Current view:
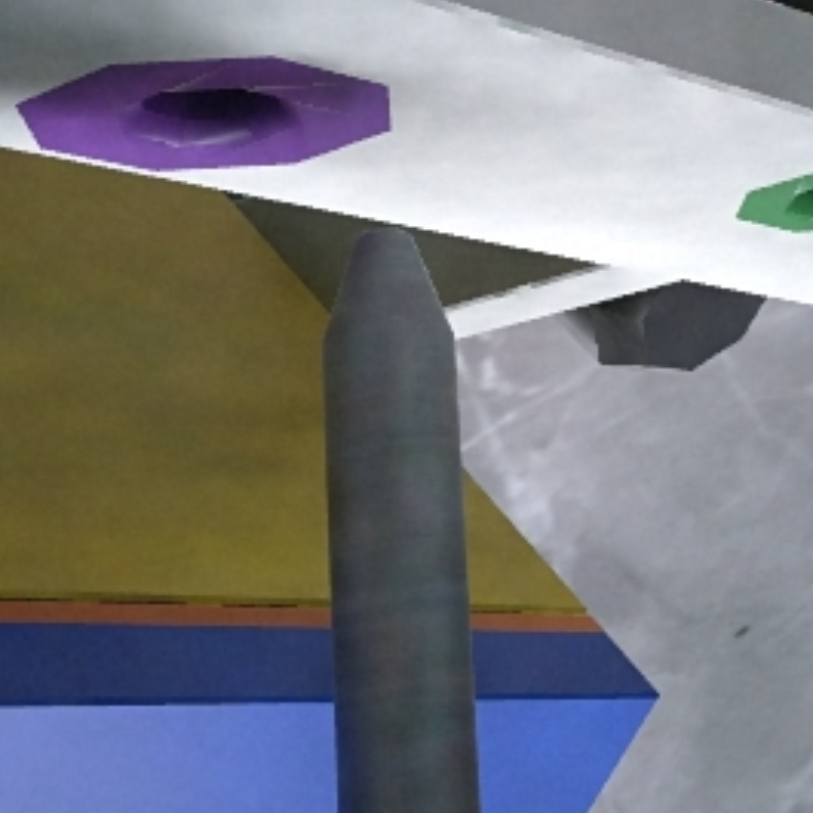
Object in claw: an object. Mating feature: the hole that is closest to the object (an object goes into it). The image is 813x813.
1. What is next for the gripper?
Shift the object 7.8 mm left and 2.4 mm away from the camera. Then slide it straight in.
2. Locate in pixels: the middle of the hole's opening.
[209, 117]
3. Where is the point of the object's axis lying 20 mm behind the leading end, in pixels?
[403, 688]
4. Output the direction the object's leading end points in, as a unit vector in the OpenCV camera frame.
[-0.06, -0.94, 0.33]
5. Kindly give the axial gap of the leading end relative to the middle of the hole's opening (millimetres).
6.5 mm
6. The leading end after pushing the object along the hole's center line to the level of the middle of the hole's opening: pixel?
[377, 96]
